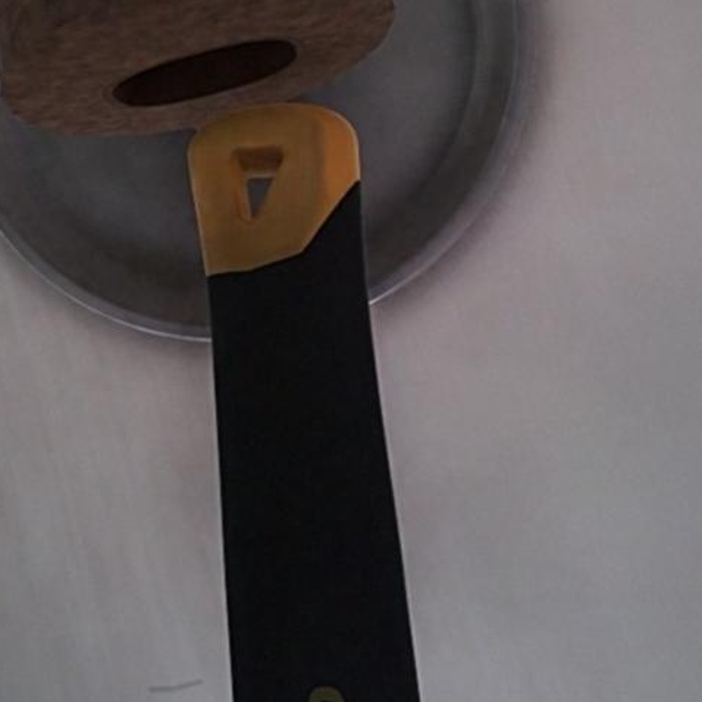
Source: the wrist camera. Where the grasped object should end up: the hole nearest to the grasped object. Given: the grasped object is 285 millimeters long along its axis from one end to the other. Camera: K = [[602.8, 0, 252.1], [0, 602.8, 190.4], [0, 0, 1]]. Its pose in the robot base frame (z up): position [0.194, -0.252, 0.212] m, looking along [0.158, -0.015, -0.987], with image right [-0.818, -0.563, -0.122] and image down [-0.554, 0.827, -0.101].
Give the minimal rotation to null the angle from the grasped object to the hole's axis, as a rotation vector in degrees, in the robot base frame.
[-6, -7, 9]
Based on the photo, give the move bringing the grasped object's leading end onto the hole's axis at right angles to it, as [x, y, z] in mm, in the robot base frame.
[7.3, 8.2, 4.6]
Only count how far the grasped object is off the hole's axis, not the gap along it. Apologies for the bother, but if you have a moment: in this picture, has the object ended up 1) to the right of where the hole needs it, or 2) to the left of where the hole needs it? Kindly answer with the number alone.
1
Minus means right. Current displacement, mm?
-11 mm
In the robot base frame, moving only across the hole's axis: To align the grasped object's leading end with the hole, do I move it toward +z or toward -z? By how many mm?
5 mm +z
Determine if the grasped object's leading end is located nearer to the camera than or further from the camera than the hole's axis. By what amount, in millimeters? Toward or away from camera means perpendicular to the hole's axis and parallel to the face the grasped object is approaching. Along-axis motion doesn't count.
4 mm further
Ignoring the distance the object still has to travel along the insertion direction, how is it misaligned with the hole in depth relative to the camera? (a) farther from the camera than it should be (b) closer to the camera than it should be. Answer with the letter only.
a
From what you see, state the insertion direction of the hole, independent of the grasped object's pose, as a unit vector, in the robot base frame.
[0.75, -0.67, 0.00]
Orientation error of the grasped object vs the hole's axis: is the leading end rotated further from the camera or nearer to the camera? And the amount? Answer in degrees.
8° further
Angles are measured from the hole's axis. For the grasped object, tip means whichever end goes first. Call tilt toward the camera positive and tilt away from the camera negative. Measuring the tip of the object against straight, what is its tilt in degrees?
-8°
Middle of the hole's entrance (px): (205, 75)
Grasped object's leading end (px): (269, 116)
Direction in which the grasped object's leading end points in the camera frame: [-0.07, -0.96, 0.26]
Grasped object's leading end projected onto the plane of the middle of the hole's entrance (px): (256, 68)
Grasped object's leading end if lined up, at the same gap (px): (217, 125)
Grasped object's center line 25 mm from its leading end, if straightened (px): (296, 226)
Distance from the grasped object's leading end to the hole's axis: 12 mm
